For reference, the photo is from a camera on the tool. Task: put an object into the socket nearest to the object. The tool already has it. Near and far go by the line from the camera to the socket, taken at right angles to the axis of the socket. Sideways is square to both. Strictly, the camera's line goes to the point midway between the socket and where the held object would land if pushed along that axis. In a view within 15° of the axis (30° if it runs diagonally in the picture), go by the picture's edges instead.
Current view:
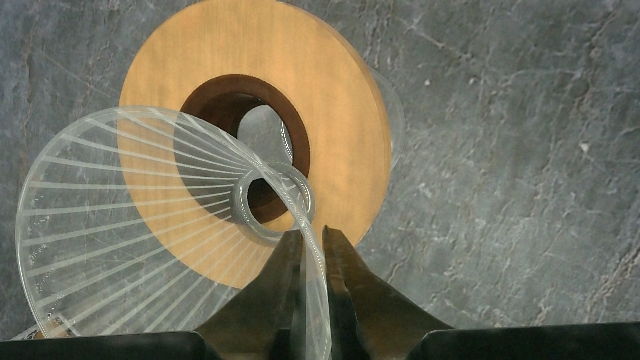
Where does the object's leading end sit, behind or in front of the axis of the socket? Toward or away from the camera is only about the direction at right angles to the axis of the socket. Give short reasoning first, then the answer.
Leading end at [276, 200], socket at [238, 151]
Gap along the axis ≈ 1.3 mm
Pushed straight in, it lands at [278, 200]
Its miss has a component of 14.6 px toward the viewer
Scale that way ≈ 2.18 px/mm
Offset = 14.6 / 2.18 = 6.7 mm
Answer: In front

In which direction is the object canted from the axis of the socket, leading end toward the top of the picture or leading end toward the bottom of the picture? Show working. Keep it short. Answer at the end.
Leading end at [276, 200]
50 mm back along its center line: [213, 247]
If it were straight, that would be at [210, 241]
The difference has a component of 6.7 px toward the bottom of the picture
At about 3.18 px/mm, that's 6.7 / 3.18 = 2.1 mm
Its tail end leans asin(2.1 / 50) = 2° that way, so its leading end points toward the top of the picture
Answer: Up
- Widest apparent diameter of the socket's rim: 116 px
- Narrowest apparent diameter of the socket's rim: 100 px
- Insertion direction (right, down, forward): [0.34, -0.22, 0.92]
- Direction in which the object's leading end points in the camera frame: [0.32, -0.26, 0.91]
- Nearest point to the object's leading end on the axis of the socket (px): [236, 152]
